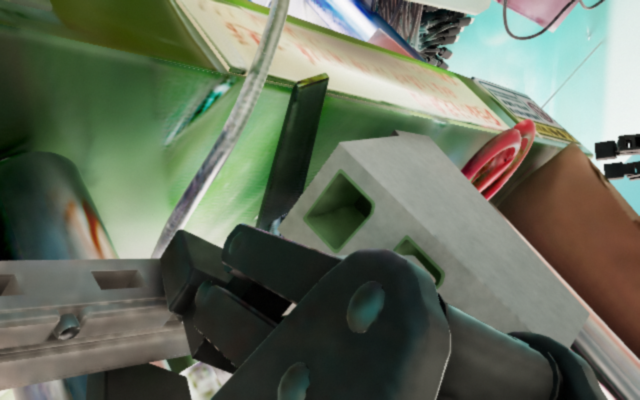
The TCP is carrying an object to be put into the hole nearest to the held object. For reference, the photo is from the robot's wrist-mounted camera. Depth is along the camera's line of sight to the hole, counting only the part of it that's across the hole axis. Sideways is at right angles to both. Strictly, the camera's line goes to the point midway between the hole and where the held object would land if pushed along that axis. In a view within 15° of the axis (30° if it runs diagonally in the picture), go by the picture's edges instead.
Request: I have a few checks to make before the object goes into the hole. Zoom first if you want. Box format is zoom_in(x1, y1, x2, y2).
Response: zoom_in(330, 160, 550, 380)
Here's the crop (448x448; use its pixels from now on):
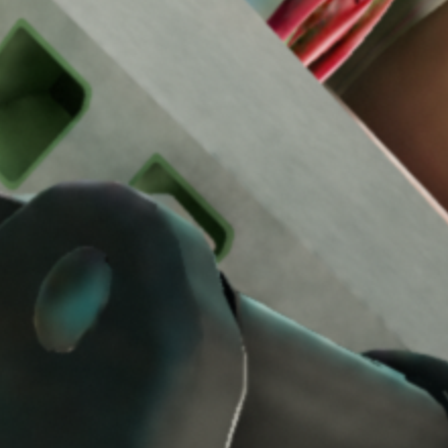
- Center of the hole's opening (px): (151, 245)
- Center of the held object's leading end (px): (160, 256)
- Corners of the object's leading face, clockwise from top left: (171, 190), (221, 245), (148, 321), (102, 267)
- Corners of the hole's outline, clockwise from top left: (155, 159), (234, 238), (148, 329), (75, 252)
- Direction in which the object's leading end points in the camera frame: [0.56, 0.06, 0.83]
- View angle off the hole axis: 28.3°
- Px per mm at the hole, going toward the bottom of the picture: 6.0
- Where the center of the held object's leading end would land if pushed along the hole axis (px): (181, 243)
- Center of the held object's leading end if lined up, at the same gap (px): (130, 258)
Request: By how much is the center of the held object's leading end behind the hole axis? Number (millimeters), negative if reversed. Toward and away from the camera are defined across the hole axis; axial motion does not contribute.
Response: -4.9
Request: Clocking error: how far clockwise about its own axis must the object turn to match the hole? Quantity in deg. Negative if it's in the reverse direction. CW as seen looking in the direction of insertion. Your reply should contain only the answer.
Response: 1.0
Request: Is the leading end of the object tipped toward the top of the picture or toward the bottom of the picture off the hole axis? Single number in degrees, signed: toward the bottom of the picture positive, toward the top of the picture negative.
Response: 10.6
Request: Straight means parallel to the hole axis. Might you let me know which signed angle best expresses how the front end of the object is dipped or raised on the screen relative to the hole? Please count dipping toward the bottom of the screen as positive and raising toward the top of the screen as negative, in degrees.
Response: +10.6°
